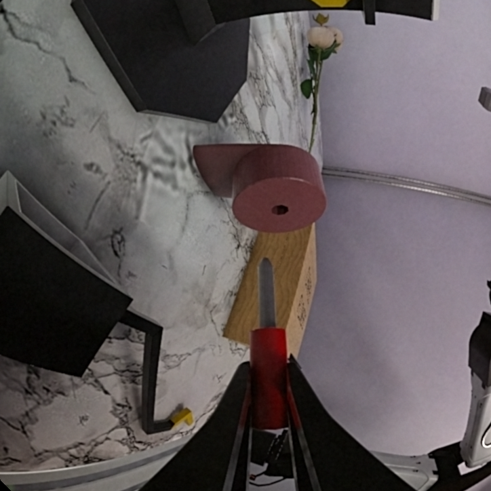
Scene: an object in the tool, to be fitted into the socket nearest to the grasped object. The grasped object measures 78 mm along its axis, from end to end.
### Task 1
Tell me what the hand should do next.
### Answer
Swing the object's back end 5.8 degrees away from the camera, pivoting on its leading end. Move the object 9.0 mm right and 2.7 mm away from the camera. Then guide it straight in.
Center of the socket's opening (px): (279, 210)
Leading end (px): (265, 258)
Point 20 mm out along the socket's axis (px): (282, 241)
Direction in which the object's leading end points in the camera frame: [-0.03, -0.83, 0.56]
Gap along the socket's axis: 30.1 mm
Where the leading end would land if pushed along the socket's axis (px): (263, 208)
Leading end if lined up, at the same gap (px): (283, 259)
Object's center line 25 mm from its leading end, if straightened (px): (266, 308)
